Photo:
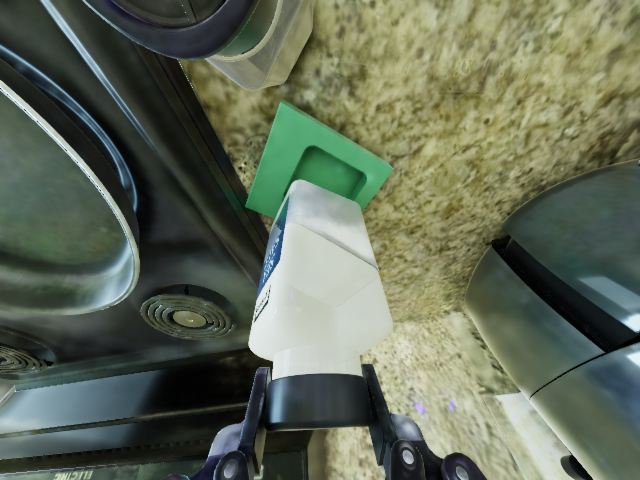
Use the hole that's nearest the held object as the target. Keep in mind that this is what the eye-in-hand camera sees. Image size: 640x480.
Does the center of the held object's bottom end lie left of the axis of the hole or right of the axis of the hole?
left
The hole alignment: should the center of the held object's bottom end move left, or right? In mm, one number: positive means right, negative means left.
12.0
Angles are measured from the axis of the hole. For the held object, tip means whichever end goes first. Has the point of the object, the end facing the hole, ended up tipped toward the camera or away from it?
Toward the camera
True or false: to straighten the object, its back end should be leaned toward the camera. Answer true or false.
true
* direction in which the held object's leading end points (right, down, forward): [-0.04, -0.73, 0.69]
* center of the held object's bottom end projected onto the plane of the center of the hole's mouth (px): (313, 203)
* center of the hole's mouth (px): (323, 190)
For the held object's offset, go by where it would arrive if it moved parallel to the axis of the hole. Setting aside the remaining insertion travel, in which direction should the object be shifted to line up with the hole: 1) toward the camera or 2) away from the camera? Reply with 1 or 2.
1
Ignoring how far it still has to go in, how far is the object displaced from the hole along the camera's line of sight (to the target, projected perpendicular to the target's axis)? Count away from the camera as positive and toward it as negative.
+15.6 mm
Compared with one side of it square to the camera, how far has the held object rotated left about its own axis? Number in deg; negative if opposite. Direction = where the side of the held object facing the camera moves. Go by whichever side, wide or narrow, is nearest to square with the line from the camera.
-27
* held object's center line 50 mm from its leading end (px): (315, 252)
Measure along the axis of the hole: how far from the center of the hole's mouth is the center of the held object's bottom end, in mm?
Can't tell exactly from this far: probably 25 to 49 mm. A closer look would settle it.
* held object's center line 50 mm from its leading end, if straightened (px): (314, 247)
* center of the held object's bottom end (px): (314, 216)
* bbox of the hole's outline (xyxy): [279, 141, 370, 227]
